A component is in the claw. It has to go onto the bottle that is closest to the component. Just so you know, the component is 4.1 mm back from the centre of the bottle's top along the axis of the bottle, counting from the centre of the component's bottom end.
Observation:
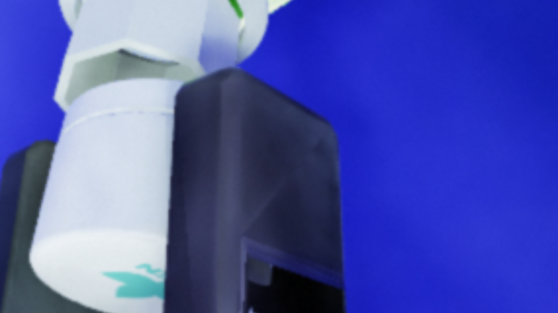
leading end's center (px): [173, 140]
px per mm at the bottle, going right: 7.3
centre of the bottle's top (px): [139, 102]
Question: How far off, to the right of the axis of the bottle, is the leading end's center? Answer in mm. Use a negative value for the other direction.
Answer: 5.6
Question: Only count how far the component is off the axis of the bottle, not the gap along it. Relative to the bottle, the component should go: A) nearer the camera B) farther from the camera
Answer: A
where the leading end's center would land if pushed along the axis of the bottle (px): [177, 116]
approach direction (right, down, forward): [0.18, -0.75, 0.64]
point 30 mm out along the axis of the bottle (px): [92, 305]
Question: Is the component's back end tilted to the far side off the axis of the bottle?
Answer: yes
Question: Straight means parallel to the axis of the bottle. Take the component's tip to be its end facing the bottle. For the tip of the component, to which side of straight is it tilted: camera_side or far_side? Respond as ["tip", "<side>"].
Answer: ["tip", "camera_side"]
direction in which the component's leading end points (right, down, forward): [0.17, -0.82, 0.54]
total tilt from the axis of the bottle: 7°
